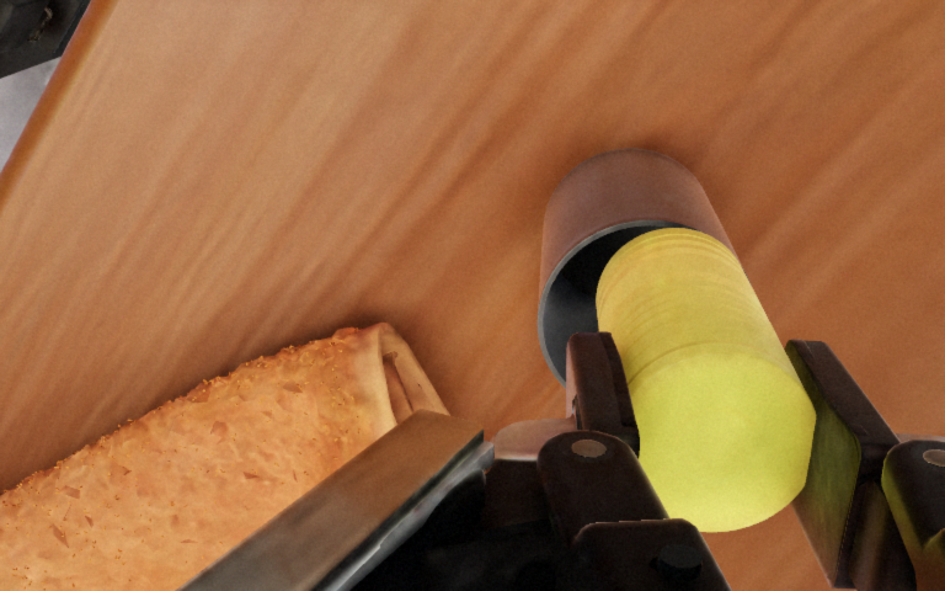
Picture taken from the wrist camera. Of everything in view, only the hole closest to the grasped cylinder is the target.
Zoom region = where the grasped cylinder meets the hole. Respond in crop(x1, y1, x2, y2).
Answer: crop(360, 50, 900, 590)
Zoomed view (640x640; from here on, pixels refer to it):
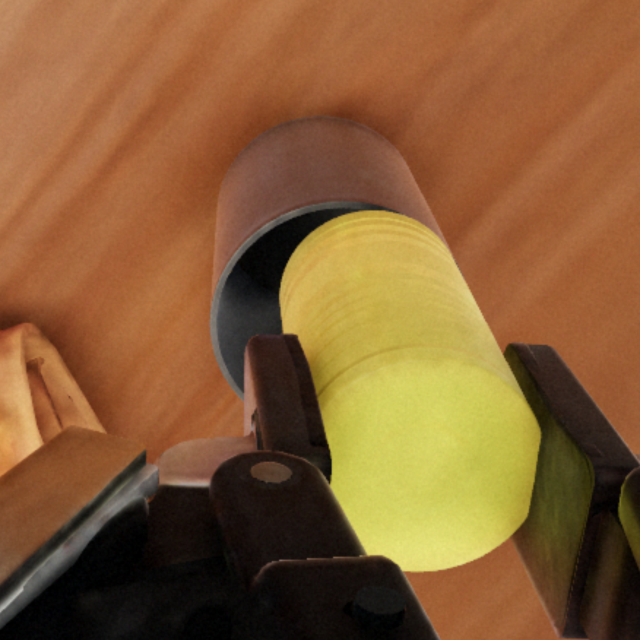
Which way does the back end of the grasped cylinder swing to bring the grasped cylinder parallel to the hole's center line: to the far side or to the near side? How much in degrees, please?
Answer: 1° to the far side
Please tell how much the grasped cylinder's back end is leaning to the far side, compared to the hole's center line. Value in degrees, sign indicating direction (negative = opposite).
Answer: -1
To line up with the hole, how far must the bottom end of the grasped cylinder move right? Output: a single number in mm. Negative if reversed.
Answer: -6
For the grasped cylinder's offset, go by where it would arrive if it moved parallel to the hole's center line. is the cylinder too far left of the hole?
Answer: no
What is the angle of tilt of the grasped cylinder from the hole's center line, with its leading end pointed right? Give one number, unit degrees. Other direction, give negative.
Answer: -1
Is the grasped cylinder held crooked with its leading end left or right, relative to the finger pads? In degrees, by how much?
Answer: 2° right
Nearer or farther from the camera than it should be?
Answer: nearer
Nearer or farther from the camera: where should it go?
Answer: farther
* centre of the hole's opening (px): (339, 324)
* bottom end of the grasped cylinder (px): (369, 294)
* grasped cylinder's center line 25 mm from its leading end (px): (387, 355)
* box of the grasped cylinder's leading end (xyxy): [279, 209, 459, 375]
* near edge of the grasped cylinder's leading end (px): (349, 212)
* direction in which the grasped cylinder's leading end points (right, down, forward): [0.07, -0.36, 0.93]
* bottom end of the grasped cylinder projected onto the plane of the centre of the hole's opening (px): (368, 291)
